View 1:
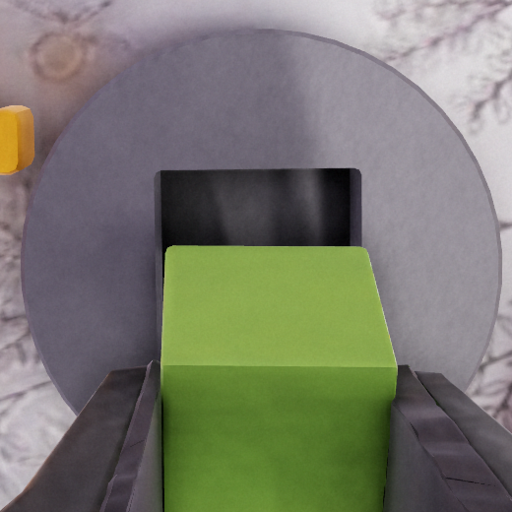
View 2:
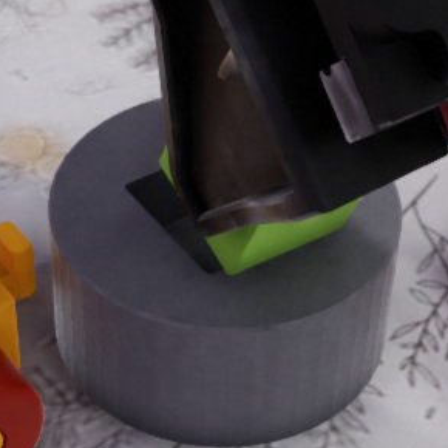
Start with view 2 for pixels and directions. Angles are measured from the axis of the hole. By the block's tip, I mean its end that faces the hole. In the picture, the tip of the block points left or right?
left

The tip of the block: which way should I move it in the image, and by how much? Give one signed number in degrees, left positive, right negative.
-14°

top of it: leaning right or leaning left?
right

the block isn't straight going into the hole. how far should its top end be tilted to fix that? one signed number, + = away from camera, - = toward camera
+16°

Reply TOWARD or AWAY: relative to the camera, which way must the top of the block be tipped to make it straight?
AWAY

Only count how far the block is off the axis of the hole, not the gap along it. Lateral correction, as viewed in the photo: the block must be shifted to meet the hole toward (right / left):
Left

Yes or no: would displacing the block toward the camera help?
No

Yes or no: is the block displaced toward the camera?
Yes
